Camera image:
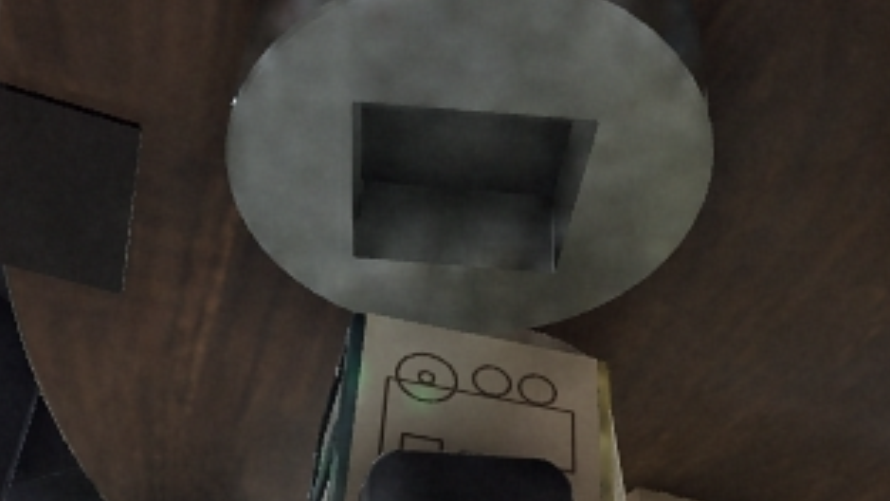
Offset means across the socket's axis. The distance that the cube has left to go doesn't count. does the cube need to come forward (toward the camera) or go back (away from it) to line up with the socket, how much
back, 3.4 mm
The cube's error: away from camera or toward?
Toward the camera.
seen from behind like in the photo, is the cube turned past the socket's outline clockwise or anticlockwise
clockwise
